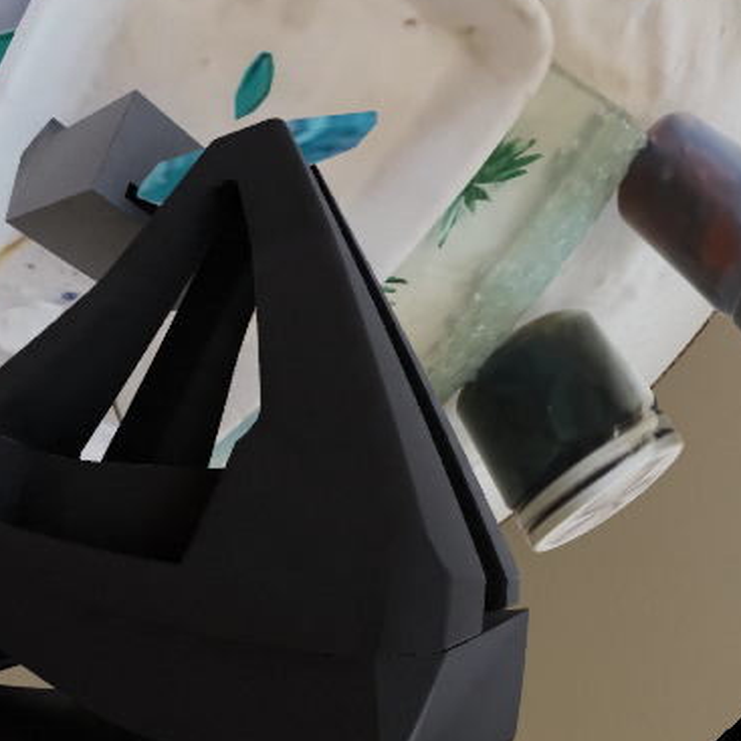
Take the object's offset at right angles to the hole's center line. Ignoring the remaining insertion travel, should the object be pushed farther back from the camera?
Yes.
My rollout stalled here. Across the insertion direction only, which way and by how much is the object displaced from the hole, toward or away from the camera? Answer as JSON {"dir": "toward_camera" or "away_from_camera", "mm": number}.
{"dir": "toward_camera", "mm": 2.1}
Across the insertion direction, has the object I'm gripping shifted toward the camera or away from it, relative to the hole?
It has shifted toward the camera.
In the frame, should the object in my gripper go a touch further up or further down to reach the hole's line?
down
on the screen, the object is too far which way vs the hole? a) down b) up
b
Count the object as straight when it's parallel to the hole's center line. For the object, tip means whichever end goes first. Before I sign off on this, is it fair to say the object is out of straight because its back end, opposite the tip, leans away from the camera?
Yes
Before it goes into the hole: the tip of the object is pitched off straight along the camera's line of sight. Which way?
Toward the lens
